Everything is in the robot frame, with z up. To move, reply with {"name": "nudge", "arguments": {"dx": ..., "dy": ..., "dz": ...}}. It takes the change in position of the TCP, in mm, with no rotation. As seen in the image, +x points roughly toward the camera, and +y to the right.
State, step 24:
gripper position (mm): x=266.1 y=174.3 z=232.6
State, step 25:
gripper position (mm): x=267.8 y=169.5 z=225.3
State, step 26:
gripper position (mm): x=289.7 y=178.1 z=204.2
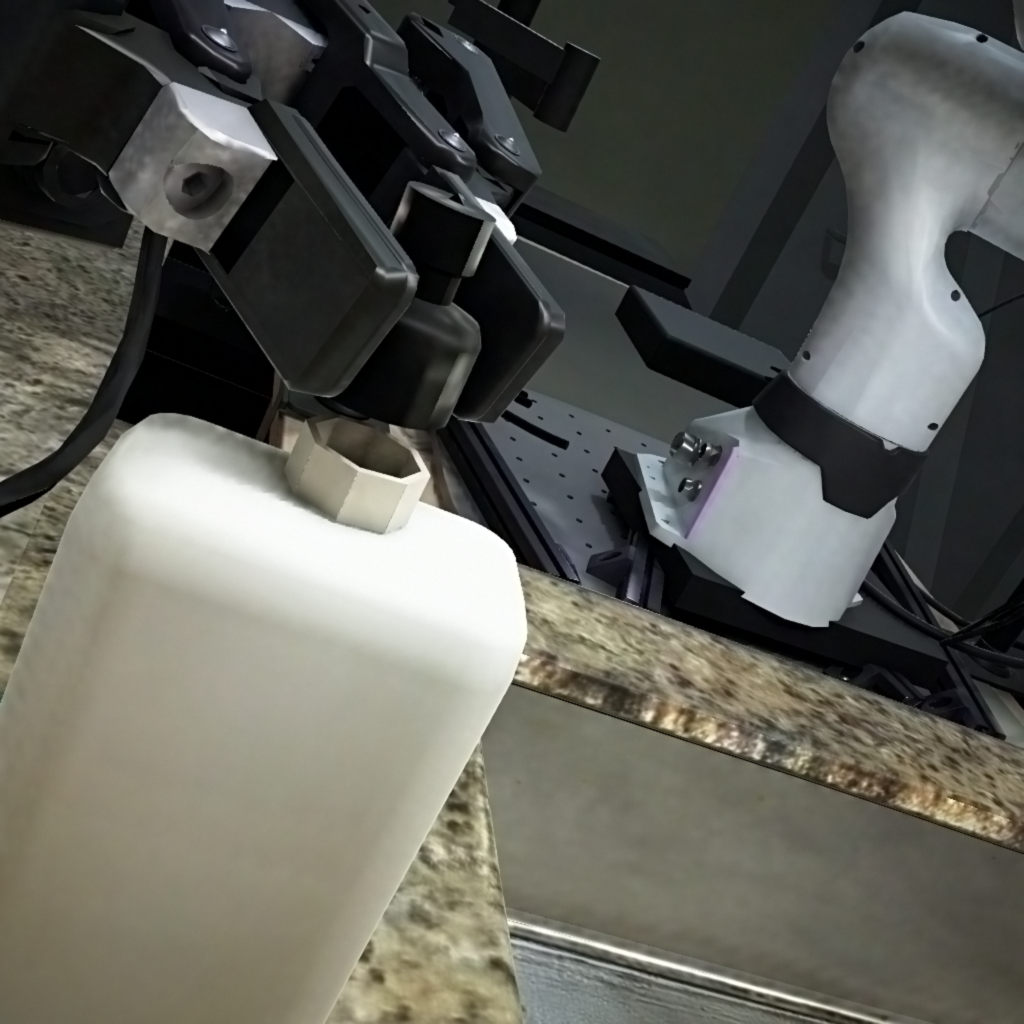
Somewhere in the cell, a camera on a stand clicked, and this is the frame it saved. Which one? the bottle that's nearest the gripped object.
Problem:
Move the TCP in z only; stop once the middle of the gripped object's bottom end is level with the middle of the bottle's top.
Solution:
{"name": "nudge", "arguments": {"dx": 0.0, "dy": 0.0, "dz": -7.1}}

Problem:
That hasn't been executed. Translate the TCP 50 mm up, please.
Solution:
{"name": "nudge", "arguments": {"dx": 0.0, "dy": 0.0, "dz": 50.0}}
